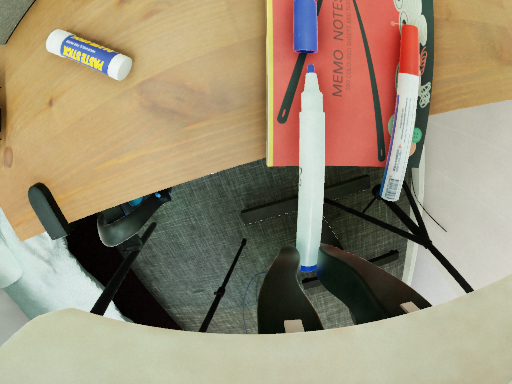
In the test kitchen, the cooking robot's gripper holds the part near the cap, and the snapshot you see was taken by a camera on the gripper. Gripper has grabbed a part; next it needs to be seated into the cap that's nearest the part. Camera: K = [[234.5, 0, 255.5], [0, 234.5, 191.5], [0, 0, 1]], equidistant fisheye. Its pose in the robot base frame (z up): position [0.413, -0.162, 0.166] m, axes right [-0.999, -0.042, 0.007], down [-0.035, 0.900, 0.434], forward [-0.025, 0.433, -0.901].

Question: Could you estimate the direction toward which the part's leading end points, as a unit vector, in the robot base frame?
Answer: [0.05, -0.97, -0.24]
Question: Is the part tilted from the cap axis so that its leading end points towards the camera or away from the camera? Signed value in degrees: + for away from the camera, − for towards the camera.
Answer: 14
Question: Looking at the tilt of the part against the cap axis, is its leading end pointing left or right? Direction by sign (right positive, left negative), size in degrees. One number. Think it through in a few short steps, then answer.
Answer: Leading end at (310, 64)
50 mm back along its center line: (312, 149)
If it were straight, that would be at (307, 146)
The difference has a component of 3.9 px right
At about 1.67 px/mm, that's 3.9 / 1.67 = 2.3 mm
Its back end leans asin(2.3 / 50) = 3° that way, so its leading end points left
Answer: -3
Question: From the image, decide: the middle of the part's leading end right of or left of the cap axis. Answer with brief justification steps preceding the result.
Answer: Leading end at (310, 64), cap at (305, 51)
Gap along the axis ≈ 9.2 mm
Pushed straight in, it lands at (310, 49)
Its miss has a component of 5.1 px right
Scale that way ≈ 1.68 px/mm
Offset = 5.1 / 1.68 = 3.0 mm
Answer: Right
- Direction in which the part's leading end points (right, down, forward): [-0.01, -0.98, -0.20]
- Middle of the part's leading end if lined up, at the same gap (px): (305, 65)
